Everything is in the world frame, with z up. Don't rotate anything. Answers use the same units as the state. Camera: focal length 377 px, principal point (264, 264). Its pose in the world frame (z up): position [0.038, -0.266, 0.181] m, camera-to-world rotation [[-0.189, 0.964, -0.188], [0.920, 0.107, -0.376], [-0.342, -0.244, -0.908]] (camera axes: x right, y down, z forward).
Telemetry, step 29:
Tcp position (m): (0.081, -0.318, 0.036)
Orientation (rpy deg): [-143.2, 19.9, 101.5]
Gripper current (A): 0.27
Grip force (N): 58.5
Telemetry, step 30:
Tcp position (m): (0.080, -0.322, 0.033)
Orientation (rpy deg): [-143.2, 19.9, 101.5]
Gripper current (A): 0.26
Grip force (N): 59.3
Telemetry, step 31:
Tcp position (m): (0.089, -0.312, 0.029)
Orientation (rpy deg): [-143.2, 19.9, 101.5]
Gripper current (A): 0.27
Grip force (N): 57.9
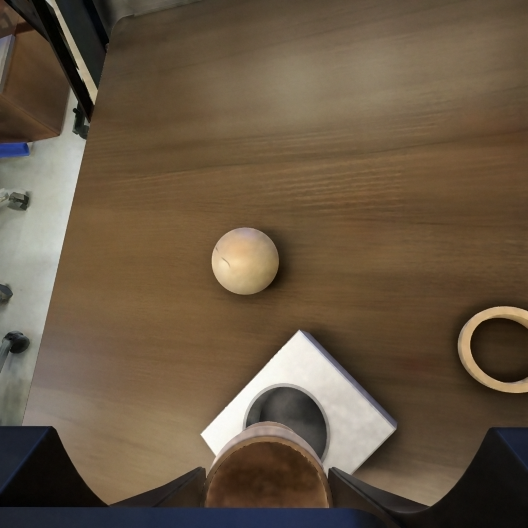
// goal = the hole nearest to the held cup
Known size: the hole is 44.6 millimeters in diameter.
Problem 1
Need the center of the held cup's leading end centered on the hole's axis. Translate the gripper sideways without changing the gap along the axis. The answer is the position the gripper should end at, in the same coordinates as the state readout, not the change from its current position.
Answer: (0.074, -0.310, 0.029)
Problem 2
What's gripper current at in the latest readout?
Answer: 0.27 A
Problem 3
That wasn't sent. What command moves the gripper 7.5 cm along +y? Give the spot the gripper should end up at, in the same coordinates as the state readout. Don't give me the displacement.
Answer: (0.089, -0.237, 0.029)
